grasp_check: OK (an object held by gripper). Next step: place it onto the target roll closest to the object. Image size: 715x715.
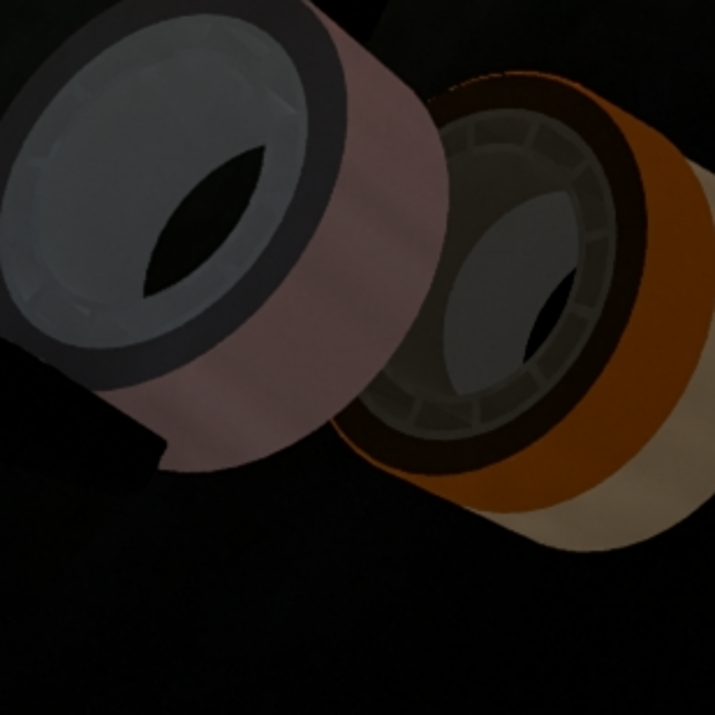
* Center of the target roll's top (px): x=473, y=273
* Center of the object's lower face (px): x=253, y=260
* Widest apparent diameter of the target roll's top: 431 px
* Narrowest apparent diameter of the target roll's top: 321 px
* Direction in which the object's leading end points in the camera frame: [0.52, 0.48, 0.71]
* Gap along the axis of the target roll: 29.2 mm
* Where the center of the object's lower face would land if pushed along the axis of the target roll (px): x=436, y=353
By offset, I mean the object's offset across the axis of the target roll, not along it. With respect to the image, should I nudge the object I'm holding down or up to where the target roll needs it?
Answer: up
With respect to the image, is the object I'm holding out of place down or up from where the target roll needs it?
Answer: down
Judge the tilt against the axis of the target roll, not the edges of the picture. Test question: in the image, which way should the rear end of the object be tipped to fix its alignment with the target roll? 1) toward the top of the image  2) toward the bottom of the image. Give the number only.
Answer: 2
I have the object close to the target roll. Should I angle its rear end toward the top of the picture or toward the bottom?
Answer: Bottom
